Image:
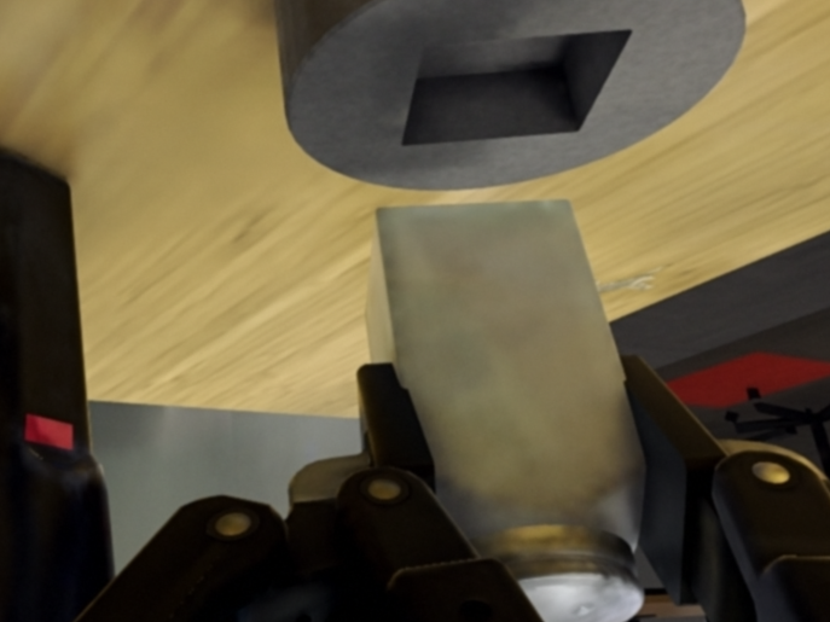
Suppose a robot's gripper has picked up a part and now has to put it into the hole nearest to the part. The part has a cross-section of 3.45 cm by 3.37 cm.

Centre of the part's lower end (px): (460, 259)
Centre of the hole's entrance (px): (507, 92)
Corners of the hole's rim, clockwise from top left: (423, 45), (634, 29), (578, 131), (400, 146)
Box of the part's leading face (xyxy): [364, 196, 570, 314]
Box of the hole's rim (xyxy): [400, 29, 634, 146]
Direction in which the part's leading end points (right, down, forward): [-0.04, -0.76, 0.65]
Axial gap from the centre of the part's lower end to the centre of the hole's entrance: 25.0 mm
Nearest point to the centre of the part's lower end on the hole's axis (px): (535, 215)
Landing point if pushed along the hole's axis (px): (439, 143)
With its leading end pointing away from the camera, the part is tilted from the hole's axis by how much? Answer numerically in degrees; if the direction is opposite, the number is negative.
+15
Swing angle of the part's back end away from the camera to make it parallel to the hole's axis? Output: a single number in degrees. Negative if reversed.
+15
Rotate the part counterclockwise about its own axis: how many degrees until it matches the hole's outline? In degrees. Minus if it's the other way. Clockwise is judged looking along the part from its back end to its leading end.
+1
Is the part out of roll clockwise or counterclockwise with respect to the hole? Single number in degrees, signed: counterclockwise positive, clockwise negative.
-1
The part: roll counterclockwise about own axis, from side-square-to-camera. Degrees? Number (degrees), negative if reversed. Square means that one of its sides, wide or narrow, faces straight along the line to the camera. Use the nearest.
-14
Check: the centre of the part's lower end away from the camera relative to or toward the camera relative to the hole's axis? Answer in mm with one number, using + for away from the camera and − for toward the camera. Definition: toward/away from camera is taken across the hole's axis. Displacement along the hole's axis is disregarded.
+14.3
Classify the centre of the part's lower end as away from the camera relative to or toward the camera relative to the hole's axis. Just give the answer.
Away
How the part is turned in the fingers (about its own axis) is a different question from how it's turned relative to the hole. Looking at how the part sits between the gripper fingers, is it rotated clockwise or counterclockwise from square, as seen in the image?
Clockwise
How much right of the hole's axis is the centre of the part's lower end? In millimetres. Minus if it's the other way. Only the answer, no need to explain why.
-14.4
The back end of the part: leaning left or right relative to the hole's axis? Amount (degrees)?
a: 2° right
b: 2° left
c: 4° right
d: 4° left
a
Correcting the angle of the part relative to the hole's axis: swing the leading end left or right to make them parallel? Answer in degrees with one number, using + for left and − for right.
-2
